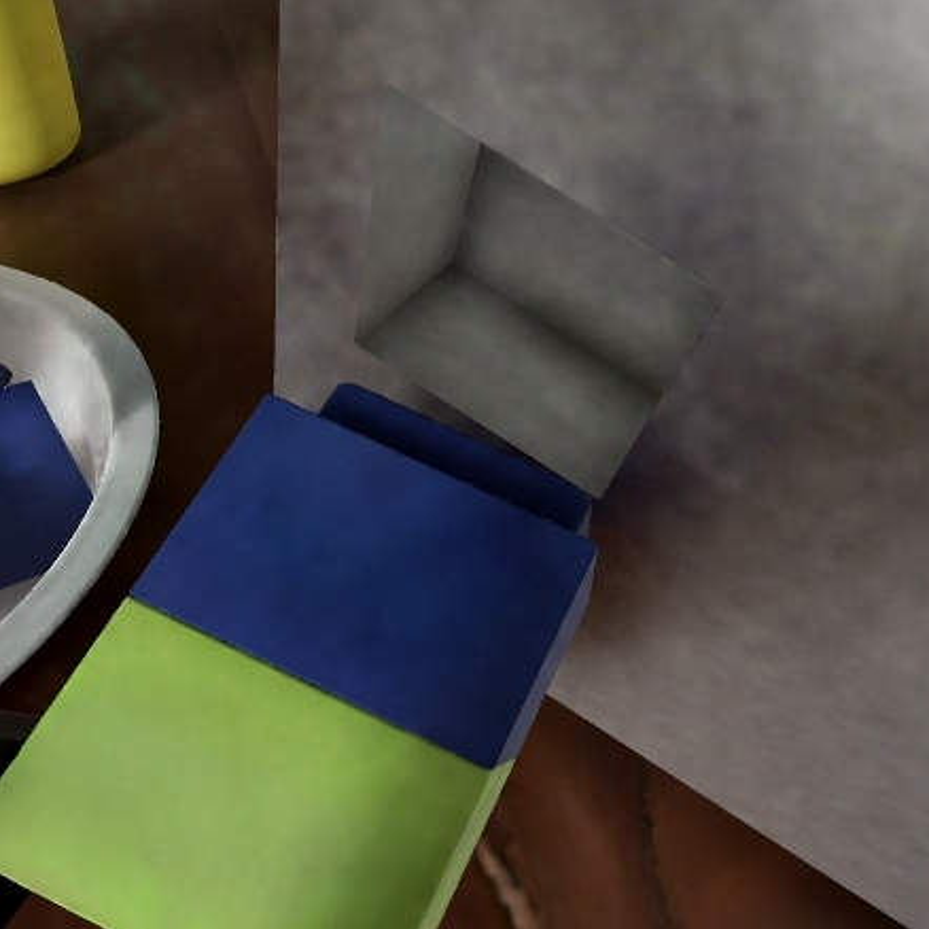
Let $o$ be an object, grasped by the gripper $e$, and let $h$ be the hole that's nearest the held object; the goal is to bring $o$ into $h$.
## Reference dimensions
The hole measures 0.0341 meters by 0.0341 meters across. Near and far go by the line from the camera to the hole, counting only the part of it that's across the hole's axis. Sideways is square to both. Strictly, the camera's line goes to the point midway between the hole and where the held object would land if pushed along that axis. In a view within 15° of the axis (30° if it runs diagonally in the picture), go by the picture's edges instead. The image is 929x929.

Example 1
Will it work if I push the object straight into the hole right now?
Not yet. Swing the object's back end 11.9° left and 19.4° toward the camera, pivoting on its leading end. Roll it 6.7° clockwise, as seen from its back end. Shift the object 7.9 mm left and 11.8 mm toward the camera. Then slide it straight in.
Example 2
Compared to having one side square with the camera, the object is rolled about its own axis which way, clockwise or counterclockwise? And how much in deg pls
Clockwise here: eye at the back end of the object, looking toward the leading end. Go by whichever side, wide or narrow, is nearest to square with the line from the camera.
13.5° counterclockwise
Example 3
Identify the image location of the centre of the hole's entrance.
(508, 322)
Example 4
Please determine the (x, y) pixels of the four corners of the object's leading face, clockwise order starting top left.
(330, 371), (594, 491), (587, 552), (390, 461)
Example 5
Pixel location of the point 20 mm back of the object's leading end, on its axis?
(377, 653)
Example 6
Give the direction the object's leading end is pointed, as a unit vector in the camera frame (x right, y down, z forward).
[0.40, -0.84, 0.36]
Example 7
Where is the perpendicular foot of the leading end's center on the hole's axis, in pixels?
(461, 370)
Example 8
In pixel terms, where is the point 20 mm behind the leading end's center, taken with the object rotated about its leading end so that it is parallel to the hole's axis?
(352, 621)
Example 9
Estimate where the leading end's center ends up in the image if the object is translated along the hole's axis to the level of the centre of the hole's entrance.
(517, 424)
